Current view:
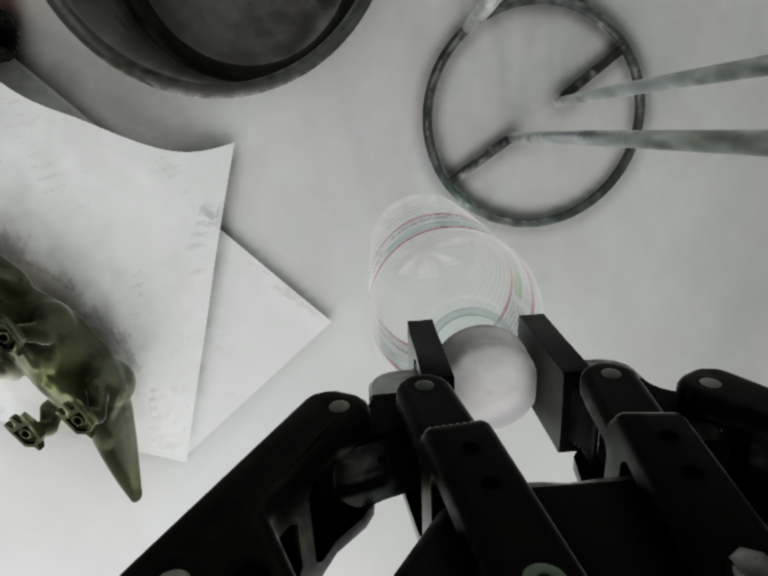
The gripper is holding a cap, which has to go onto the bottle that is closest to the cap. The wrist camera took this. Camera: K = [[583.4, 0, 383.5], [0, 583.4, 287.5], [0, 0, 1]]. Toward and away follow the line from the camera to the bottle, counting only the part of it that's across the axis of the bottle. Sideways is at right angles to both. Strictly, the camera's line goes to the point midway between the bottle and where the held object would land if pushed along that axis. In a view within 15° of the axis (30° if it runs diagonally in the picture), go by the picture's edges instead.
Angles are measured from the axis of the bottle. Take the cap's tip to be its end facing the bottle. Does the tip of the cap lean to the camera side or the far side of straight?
It leans to the camera side, by 5°.
